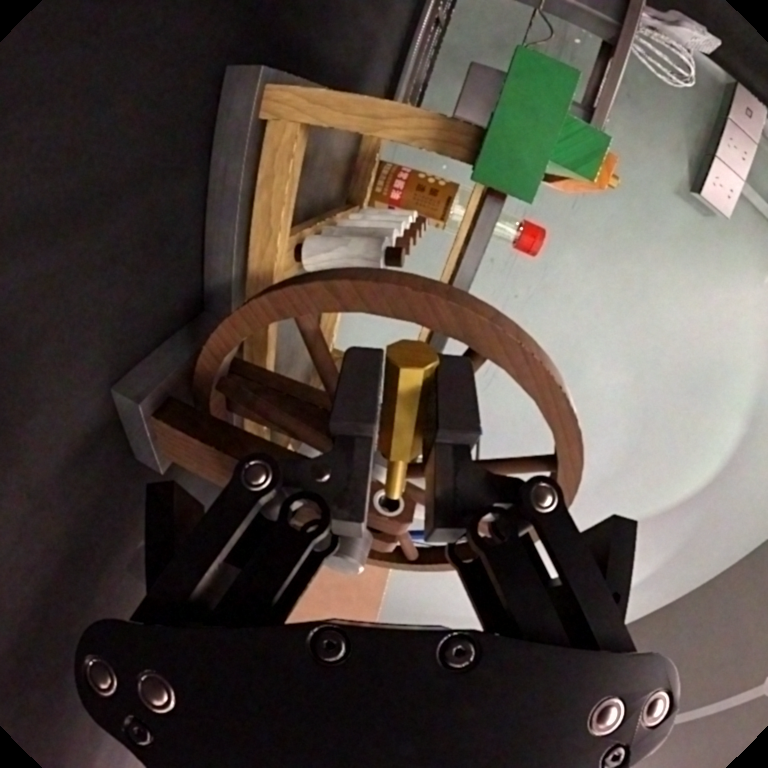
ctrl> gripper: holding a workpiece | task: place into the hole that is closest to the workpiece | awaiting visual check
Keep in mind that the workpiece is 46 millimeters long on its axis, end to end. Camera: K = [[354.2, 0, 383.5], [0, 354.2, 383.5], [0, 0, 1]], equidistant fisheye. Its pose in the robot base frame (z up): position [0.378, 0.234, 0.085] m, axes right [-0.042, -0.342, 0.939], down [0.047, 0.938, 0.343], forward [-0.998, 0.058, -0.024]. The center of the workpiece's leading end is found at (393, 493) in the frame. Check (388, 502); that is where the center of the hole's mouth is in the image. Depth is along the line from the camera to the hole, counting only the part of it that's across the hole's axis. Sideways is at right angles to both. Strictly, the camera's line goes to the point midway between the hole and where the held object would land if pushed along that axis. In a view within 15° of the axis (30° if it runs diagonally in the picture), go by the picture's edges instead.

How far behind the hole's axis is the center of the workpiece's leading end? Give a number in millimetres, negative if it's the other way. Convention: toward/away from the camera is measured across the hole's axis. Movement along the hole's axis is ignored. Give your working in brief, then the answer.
Leading end at (393, 493), hole at (388, 502)
Gap along the axis ≈ 5.1 mm
Pushed straight in, it lands at (388, 502)
Its miss has a component of 0.1 px toward the viewer
Scale that way ≈ 2.85 px/mm
Offset = 0.1 / 2.85 = 0.0 mm
Final answer: 0.0
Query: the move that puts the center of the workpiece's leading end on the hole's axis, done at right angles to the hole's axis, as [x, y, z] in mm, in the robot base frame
[0.0, 0.0, 0.0]
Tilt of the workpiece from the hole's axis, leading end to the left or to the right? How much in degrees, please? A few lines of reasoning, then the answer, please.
Leading end at (393, 493)
30 mm back along its center line: (404, 414)
If it were straight, that would be at (427, 419)
The difference has a component of 22.8 px to the left
At about 4.63 px/mm, that's 22.8 / 4.63 = 4.9 mm
Its tail end leans asin(4.9 / 30) = 9° that way, so its leading end points to the right
Final answer: Right, 9 deg
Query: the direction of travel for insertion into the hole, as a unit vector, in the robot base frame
[-0.57, 0.82, 0.03]
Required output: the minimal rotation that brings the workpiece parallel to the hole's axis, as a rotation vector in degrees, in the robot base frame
[-8, -6, -1]
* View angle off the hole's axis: 34 deg
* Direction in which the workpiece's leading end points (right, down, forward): [-0.06, 0.78, 0.62]
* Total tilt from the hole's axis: 10 deg
